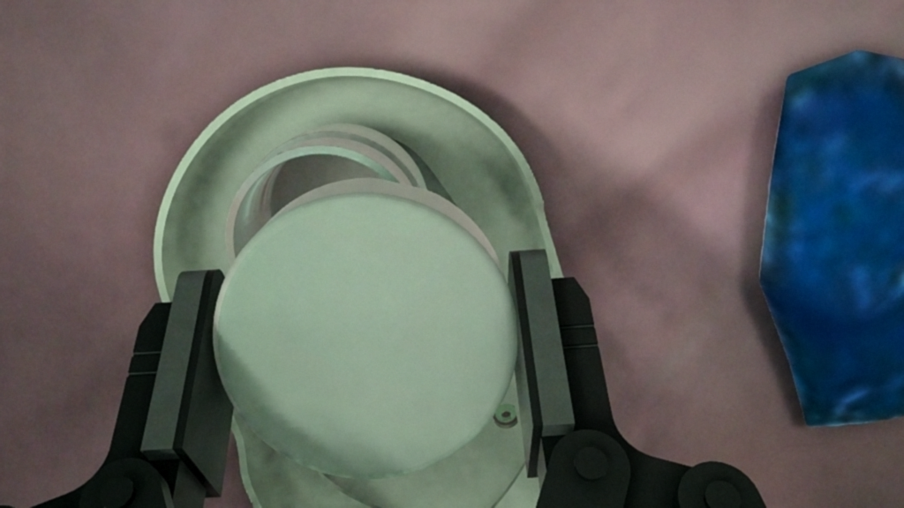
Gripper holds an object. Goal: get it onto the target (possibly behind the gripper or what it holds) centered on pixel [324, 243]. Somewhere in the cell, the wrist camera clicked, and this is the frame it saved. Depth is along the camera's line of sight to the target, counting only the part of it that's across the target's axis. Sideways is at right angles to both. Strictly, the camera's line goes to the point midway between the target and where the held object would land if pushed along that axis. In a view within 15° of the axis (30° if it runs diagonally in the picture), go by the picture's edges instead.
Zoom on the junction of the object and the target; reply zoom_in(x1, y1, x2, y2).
zoom_in(180, 28, 660, 508)
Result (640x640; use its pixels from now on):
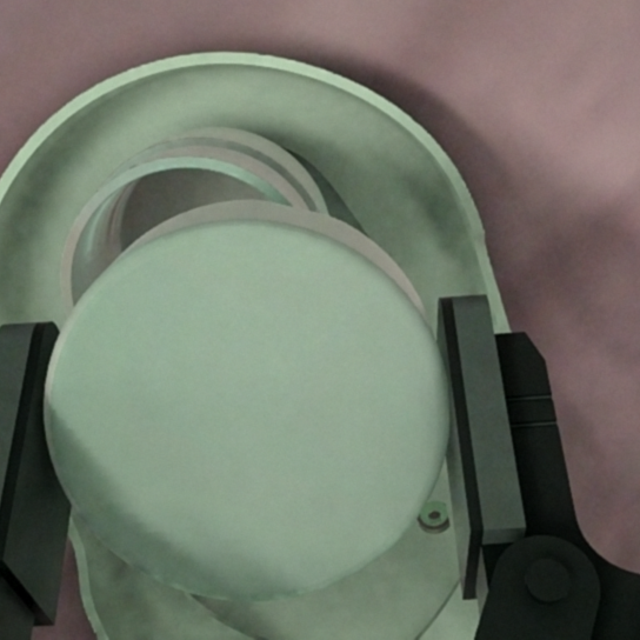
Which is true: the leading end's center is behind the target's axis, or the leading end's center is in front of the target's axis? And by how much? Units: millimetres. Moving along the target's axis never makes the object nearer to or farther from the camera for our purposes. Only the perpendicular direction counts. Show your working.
Leading end at (257, 378), target at (191, 287)
Gap along the axis ≈ 23.0 mm
Pushed straight on, it lands at (267, 336)
Its miss has a component of 17.3 px away from the viewer
Scale that way ≈ 5.52 px/mm
Offset = 17.3 / 5.52 = 3.1 mm
Answer: 3.1 mm behind
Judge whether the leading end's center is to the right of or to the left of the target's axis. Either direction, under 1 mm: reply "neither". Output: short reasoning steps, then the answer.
Leading end at (257, 378), target at (191, 287)
Gap along the axis ≈ 23.0 mm
Pushed straight on, it lands at (267, 336)
Its miss has a component of 88.7 px to the right
Scale that way ≈ 5.77 px/mm
Offset = 88.7 / 5.77 = 15.4 mm
Answer: right
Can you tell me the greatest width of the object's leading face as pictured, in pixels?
363
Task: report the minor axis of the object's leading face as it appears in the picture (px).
339
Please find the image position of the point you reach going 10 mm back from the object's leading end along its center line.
(252, 400)
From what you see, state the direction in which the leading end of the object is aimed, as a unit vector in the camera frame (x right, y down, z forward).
[-0.03, -0.25, 0.97]
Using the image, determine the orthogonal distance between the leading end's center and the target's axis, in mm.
15.7
